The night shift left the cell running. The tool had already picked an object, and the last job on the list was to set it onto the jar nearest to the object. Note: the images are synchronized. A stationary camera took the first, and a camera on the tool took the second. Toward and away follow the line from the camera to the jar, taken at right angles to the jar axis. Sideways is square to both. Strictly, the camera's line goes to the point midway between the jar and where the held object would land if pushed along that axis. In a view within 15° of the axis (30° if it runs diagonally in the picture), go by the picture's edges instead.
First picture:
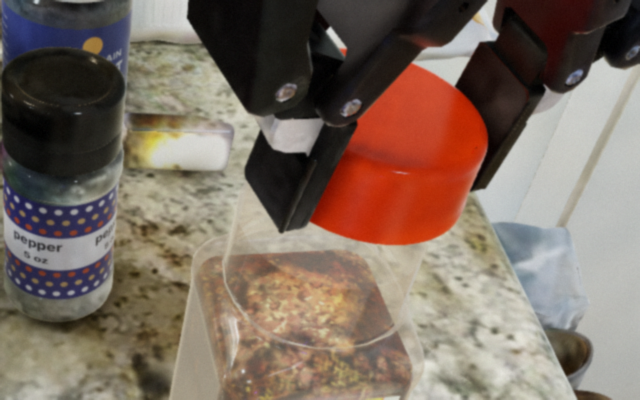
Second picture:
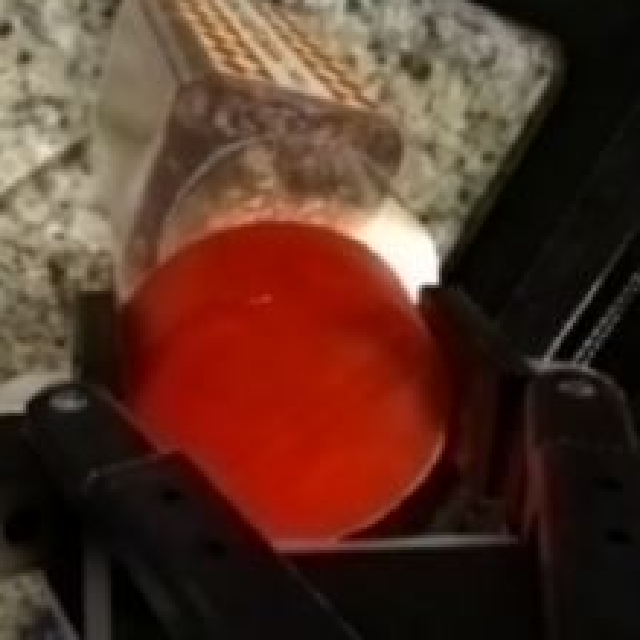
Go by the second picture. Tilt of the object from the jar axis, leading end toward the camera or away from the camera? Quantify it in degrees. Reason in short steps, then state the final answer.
Leading end at (263, 358)
20 mm back along its center line: (284, 428)
If it were straight, that would be at (291, 428)
The difference has a component of 3.2 px toward the camera
At about 4.59 px/mm, that's 3.2 / 4.59 = 0.7 mm
Its rear end leans asin(0.7 / 20) = 2° that way, so its leading end points away from the camera
=> Away, 2°
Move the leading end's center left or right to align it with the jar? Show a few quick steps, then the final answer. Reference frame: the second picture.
Leading end at (263, 358), jar at (310, 304)
Gap along the axis ≈ 8.2 mm
Pushed straight on, it lands at (253, 333)
Its miss has a component of 63.8 px left
Scale that way ≈ 5.27 px/mm
Offset = 63.8 / 5.27 = 12.1 mm
=> Right
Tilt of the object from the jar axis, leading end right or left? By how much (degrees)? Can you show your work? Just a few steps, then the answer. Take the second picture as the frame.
Leading end at (263, 358)
20 mm back along its center line: (284, 428)
If it were straight, that would be at (291, 428)
The difference has a component of 5.9 px left
At about 6.06 px/mm, that's 5.9 / 6.06 = 1.0 mm
Its rear end leans asin(1.0 / 20) = 3° that way, so its leading end points right
=> Right, 3°
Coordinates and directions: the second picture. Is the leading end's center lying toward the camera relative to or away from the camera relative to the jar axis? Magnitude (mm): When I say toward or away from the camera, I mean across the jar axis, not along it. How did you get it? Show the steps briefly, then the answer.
The second picture: leading end at (263, 358), jar at (310, 304)
The first picture: leading end at (360, 172), jar at (333, 218)
Let g be the gap along the axis, d the offset away from the second picture's camera, and s the offset to the right in the second picture
s ≈ -12.1 mm
In the second picture it looks 5.0 mm out along the axis: 0.59 g + 0.8 d + 0.05 s = 5.0
In the first picture it looks 3.7 mm across the axis (right is positive): -0.93 d - 0.37 s = 3.7
Solving: g = 8.4 mm, d = 0.8 mm
=> Away, 0.8 mm
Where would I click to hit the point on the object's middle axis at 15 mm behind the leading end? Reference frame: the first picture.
(377, 126)
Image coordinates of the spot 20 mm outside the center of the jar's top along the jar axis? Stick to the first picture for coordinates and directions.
(349, 158)
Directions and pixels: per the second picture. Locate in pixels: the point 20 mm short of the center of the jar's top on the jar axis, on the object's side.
(342, 366)
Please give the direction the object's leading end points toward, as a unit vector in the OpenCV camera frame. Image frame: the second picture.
[-0.08, -0.47, 0.88]
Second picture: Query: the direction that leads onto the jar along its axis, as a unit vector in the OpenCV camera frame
[-0.13, -0.48, 0.87]
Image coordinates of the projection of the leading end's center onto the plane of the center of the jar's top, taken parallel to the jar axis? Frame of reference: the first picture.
(353, 195)
